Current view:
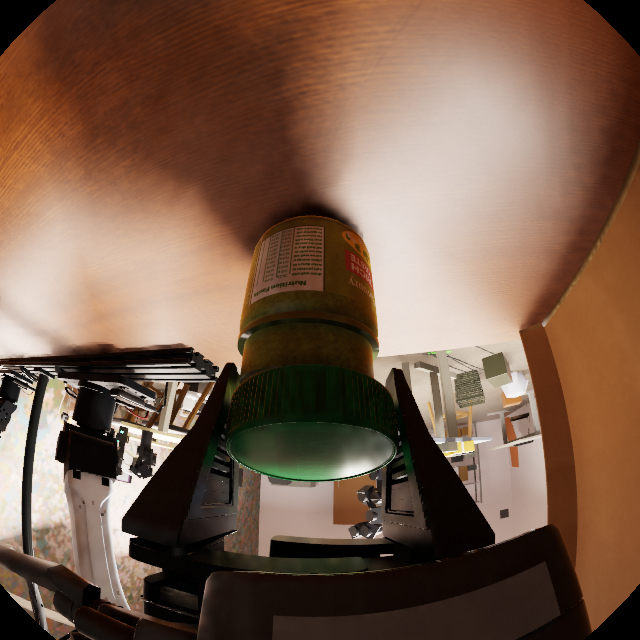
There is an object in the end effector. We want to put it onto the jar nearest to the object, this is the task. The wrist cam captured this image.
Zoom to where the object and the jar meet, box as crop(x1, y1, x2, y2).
crop(120, 240, 420, 540)
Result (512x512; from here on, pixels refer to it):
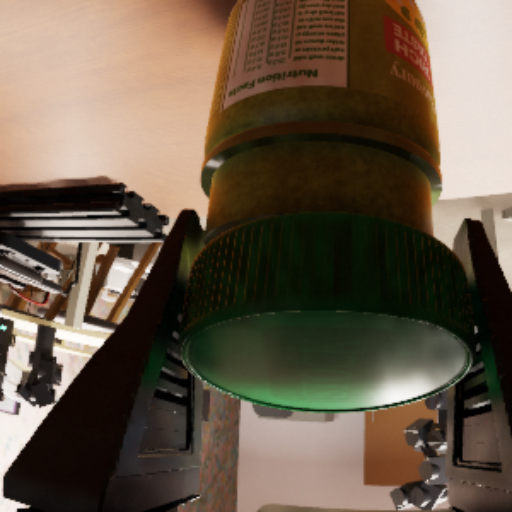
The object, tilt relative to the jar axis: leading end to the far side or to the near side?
far side
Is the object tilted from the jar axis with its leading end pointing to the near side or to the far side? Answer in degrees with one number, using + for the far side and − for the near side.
18
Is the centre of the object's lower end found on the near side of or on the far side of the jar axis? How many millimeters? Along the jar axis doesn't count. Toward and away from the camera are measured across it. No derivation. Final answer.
4.7 mm to the near side
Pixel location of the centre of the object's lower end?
[328, 297]
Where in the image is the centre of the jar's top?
[319, 256]
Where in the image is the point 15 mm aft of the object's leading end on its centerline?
[327, 354]
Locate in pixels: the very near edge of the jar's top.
[319, 213]
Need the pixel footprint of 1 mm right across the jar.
3.9
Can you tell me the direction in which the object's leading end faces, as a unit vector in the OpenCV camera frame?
[0.00, -0.67, 0.75]
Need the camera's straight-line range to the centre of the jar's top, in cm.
12.8 cm
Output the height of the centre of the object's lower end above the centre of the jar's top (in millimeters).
12.0
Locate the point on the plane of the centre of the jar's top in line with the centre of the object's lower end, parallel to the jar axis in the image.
[329, 251]
